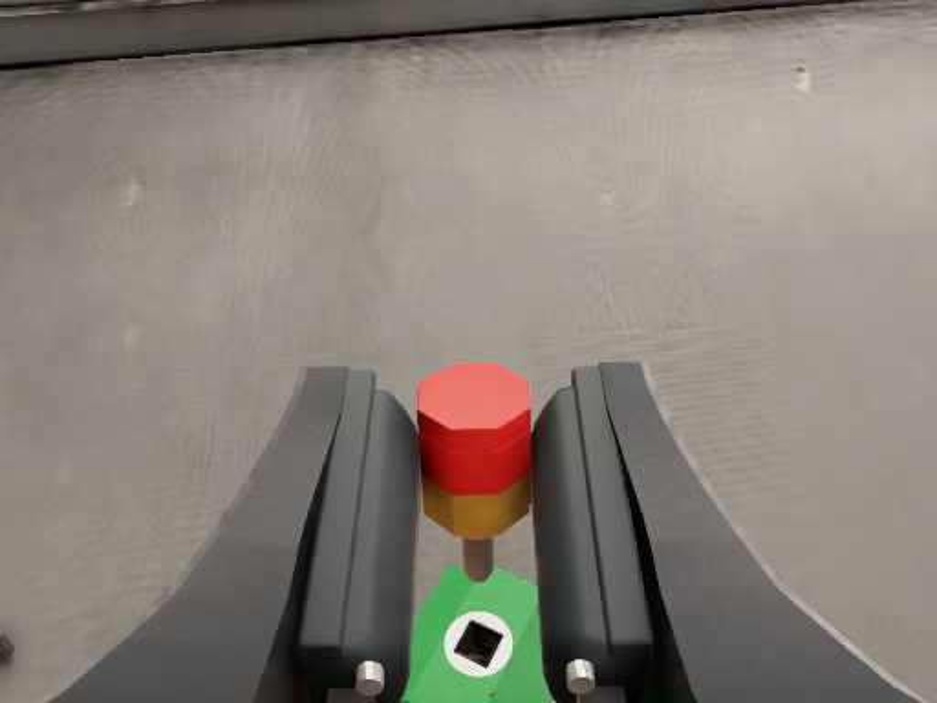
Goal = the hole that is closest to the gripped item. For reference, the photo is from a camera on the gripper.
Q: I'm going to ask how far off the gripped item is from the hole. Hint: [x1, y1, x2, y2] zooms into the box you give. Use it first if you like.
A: [280, 323, 660, 703]
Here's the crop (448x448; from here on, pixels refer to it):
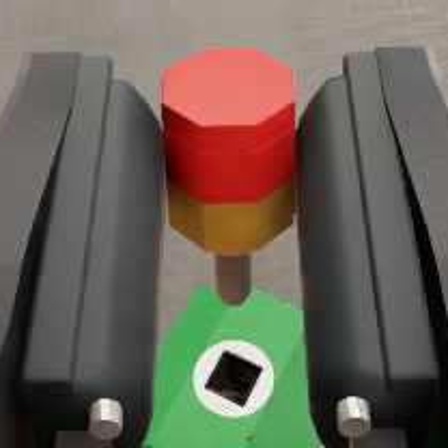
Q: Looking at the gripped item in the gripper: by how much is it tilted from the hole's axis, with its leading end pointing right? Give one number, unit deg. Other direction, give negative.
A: -1
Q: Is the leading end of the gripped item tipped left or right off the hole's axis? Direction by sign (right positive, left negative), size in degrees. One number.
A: -1
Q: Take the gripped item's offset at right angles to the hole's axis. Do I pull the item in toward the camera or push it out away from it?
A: Push it out away from the camera, 2.6 mm.
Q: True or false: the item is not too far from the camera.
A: True
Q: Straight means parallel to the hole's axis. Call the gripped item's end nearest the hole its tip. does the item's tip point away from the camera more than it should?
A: no
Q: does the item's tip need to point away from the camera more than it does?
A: yes
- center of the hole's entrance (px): (233, 377)
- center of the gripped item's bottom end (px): (233, 298)
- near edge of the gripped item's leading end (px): (234, 310)
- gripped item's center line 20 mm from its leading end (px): (230, 190)
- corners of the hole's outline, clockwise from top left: (225, 351), (261, 369), (242, 404), (205, 386)
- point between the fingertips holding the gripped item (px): (229, 116)
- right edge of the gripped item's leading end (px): (250, 297)
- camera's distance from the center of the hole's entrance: 18.4 cm
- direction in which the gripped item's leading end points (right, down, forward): [0.03, 0.83, 0.55]
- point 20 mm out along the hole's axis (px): (229, 317)
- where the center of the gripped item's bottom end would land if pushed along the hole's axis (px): (239, 392)
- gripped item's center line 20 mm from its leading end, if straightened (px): (229, 218)
